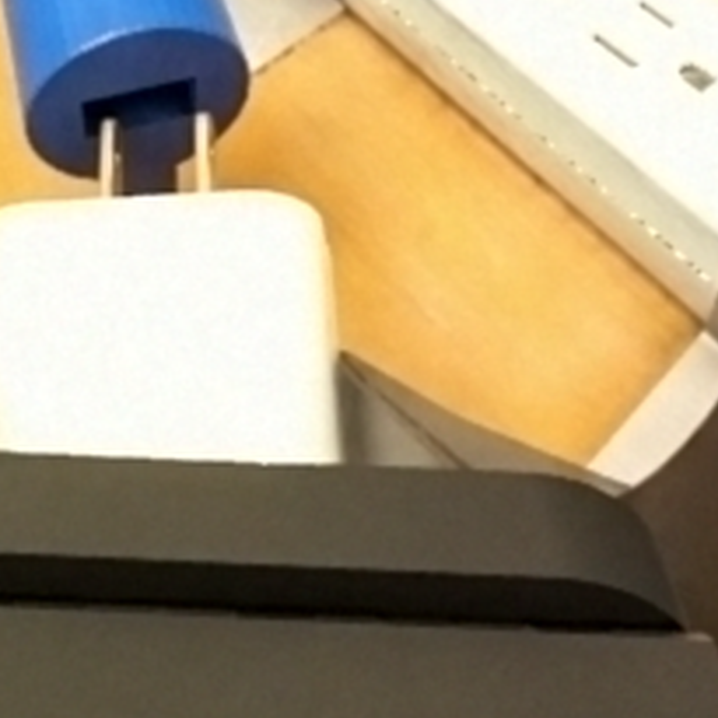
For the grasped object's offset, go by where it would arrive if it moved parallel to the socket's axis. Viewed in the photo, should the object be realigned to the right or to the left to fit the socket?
Left
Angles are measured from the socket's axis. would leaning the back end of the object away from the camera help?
no
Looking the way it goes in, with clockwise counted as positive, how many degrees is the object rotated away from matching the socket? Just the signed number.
-11
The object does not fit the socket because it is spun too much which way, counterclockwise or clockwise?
counterclockwise
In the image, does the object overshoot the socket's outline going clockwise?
No.
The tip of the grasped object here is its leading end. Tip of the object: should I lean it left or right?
Left.
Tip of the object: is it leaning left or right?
Right.
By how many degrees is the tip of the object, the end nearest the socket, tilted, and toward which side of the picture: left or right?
16° to the right
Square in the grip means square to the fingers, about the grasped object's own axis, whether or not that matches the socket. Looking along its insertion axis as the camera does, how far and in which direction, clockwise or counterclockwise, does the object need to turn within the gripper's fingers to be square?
It needs to turn 13° clockwise in the fingers.
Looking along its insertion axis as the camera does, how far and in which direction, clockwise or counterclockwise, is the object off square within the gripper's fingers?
It's 13° counterclockwise off square in the fingers.
